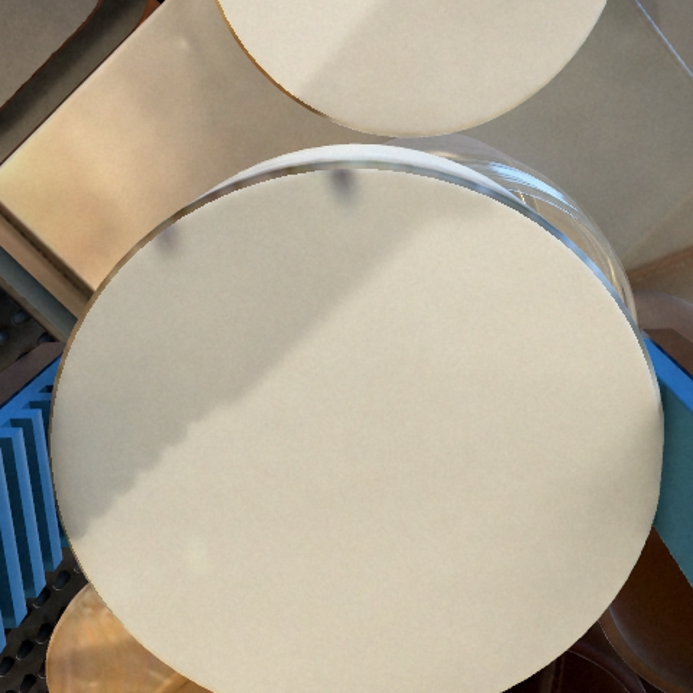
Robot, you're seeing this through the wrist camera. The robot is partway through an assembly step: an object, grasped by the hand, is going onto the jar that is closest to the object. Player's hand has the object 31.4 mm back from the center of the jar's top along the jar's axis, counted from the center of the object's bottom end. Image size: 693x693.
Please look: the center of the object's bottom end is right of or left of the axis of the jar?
Left
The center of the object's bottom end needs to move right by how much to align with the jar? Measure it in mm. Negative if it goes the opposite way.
17
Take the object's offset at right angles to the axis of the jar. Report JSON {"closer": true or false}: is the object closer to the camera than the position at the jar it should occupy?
{"closer": true}
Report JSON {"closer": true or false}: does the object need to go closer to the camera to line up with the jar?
{"closer": false}
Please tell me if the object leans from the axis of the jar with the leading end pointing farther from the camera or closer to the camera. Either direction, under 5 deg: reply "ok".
ok
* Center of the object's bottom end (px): (360, 393)
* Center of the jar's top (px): (472, 352)
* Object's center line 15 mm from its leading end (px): (357, 448)
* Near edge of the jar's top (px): (444, 187)
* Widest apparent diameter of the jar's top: 336 px
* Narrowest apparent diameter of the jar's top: 310 px
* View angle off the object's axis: 23 deg
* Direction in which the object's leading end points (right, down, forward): [0.00, -0.25, 0.97]
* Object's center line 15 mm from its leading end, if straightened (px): (357, 448)
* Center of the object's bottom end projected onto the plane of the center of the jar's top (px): (362, 318)
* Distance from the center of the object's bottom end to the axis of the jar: 19 mm
